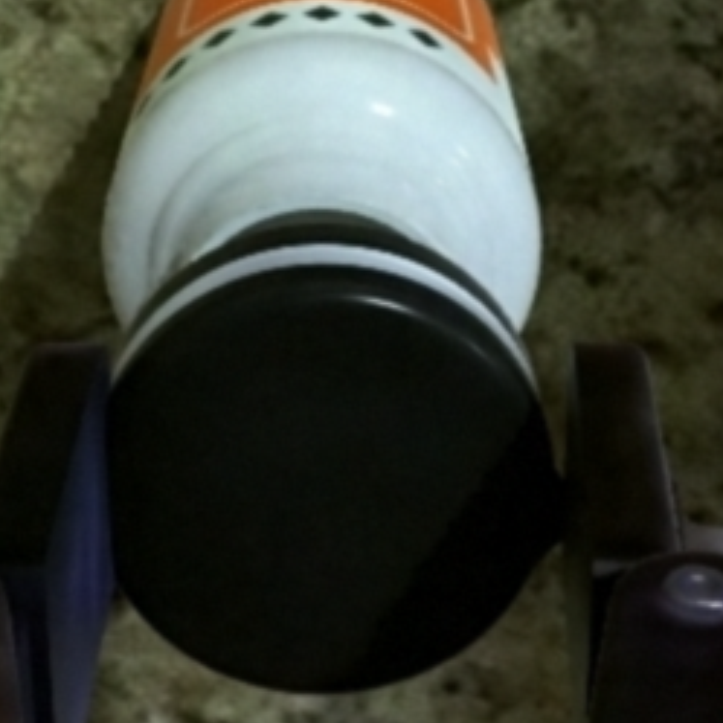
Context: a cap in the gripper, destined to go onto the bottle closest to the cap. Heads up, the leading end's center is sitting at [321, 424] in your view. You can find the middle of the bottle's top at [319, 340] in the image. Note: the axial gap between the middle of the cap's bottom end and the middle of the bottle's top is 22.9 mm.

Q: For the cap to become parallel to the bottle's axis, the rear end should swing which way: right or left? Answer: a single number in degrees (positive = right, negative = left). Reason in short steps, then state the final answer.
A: Leading end at [321, 424]
10 mm back along its center line: [322, 477]
If it were straight, that would be at [320, 478]
The difference has a component of 2.2 px right
At about 11.46 px/mm, that's 2.2 / 11.46 = 0.2 mm
Its rear end leans asin(0.2 / 10) = 1° that way, so its leading end points left
Answer: -1
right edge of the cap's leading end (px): [539, 427]
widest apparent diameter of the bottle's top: 306 px
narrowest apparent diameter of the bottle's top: 277 px
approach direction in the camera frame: [0.01, -0.29, 0.96]
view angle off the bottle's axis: 25°
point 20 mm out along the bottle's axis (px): [317, 432]
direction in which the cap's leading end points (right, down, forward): [-0.01, -0.28, 0.96]
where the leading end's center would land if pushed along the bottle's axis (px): [323, 319]
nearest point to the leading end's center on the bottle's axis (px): [316, 447]
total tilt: 1°
